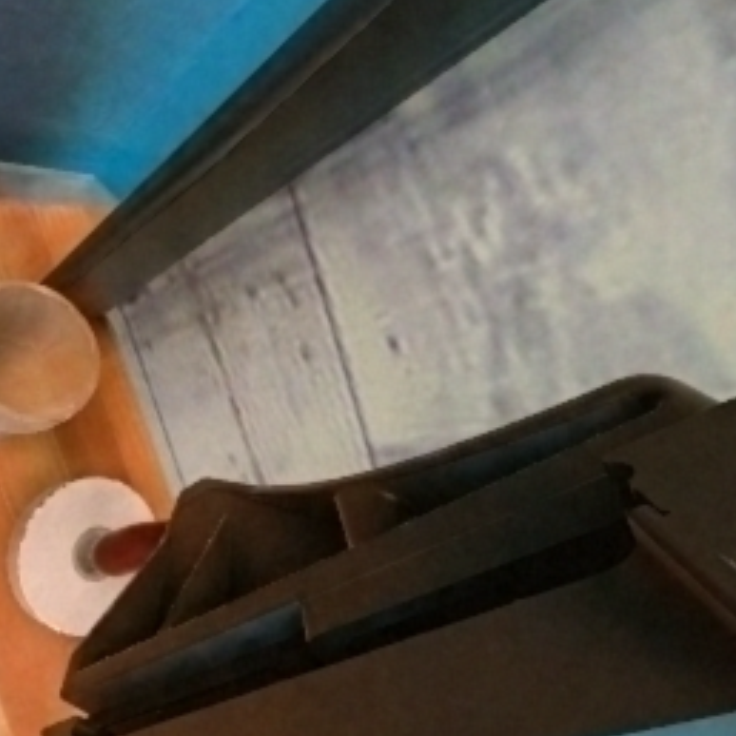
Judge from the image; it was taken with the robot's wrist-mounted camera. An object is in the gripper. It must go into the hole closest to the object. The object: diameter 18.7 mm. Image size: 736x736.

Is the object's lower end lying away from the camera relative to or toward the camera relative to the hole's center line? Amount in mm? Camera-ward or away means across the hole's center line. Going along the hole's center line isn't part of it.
Toward, 2 mm

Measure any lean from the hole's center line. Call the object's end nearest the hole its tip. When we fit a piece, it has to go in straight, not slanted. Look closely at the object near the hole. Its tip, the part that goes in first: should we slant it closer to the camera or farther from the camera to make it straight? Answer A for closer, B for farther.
B

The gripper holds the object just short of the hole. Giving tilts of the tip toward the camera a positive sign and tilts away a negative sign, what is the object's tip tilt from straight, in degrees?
+6°

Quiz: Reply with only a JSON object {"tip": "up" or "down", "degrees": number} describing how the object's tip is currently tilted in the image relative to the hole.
{"tip": "down", "degrees": 15}
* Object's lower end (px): [106, 556]
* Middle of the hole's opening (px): [97, 553]
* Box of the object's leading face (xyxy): [89, 537, 121, 577]
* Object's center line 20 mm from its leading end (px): [136, 547]
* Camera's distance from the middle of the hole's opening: 20.1 cm
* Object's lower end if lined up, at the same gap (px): [110, 555]
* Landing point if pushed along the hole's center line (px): [93, 555]
